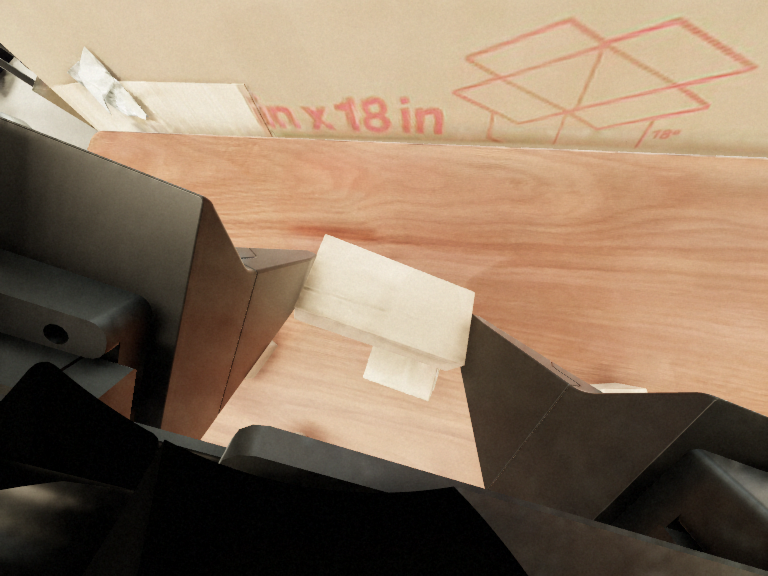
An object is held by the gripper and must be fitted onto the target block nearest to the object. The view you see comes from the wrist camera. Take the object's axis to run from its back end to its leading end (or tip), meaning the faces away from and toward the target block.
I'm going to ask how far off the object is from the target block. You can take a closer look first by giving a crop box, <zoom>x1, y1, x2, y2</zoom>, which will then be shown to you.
<zoom>250, 210, 480, 440</zoom>
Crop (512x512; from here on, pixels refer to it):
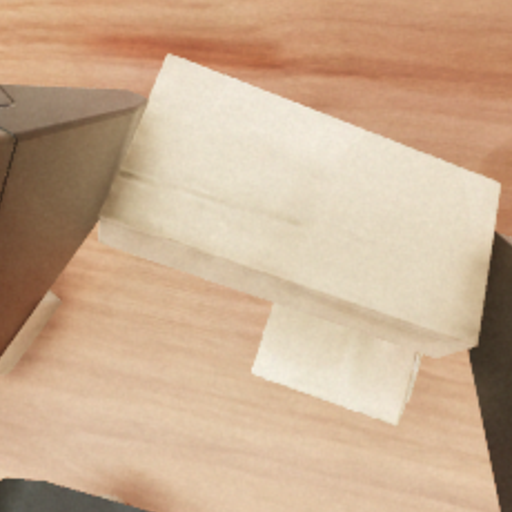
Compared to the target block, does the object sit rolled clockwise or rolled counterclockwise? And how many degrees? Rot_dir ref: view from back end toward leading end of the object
counterclockwise, 1°
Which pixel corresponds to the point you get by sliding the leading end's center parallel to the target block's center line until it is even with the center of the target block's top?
(313, 234)
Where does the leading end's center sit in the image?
(296, 224)
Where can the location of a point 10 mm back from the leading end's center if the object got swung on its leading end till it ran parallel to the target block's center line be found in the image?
(283, 217)
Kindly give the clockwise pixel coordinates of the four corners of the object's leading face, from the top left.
(159, 94), (462, 209), (436, 359), (97, 242)
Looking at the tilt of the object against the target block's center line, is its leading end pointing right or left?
left
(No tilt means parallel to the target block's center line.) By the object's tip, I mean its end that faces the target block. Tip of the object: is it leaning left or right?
Left.
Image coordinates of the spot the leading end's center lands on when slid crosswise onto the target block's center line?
(328, 327)
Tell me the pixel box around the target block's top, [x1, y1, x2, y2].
[248, 229, 440, 428]
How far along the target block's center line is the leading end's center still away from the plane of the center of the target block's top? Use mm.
Can't tell exactly from nearly end-on: probably 10 to 25 mm. A look from the side would help.
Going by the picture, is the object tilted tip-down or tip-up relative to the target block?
tip-down
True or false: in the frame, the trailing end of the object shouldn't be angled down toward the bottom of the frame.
False
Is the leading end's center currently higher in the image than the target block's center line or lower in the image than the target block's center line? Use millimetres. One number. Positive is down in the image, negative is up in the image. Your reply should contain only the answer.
-17.6
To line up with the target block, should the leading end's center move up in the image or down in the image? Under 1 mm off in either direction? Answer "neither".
down
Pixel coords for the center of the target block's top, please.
(343, 324)
